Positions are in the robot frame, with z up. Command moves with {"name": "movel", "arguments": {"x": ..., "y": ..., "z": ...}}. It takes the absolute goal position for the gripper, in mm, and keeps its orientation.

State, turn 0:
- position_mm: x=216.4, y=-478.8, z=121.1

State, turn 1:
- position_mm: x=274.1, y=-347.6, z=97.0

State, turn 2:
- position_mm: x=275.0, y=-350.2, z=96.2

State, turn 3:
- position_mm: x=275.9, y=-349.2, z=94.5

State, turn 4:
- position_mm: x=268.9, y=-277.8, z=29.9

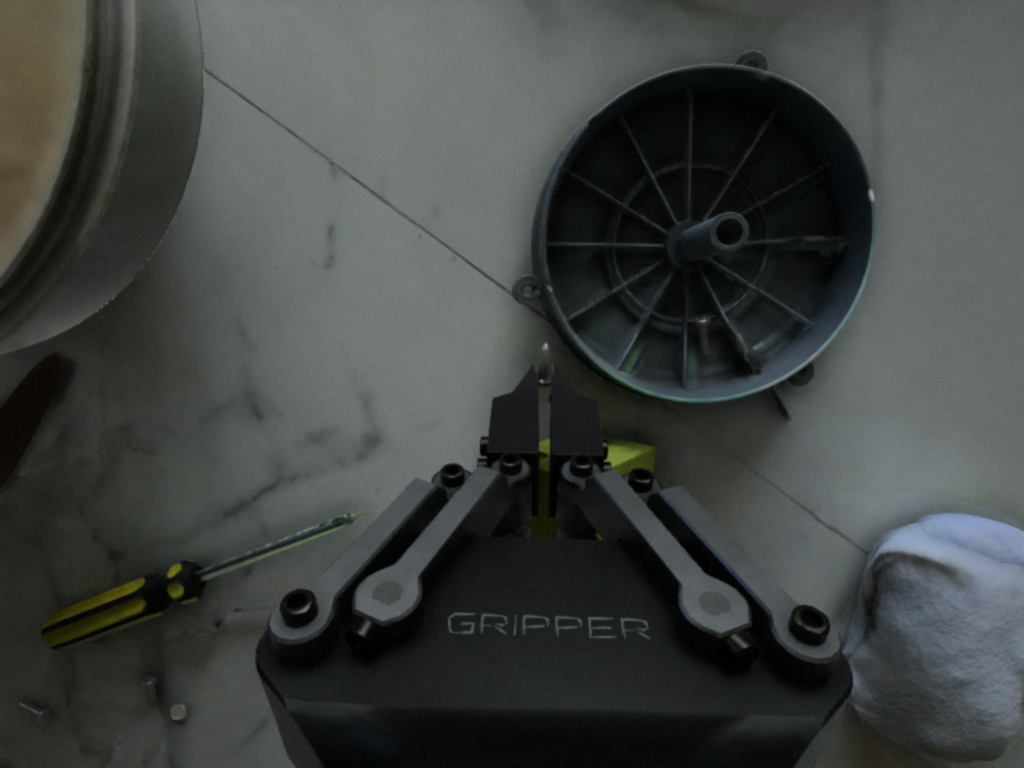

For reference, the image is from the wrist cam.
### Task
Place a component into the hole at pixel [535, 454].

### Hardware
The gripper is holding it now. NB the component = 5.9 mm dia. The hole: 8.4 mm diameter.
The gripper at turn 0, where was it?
x=216.4, y=-478.8, z=121.1
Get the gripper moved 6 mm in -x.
{"name": "movel", "arguments": {"x": 262.9, "y": -277.8, "z": 29.9}}
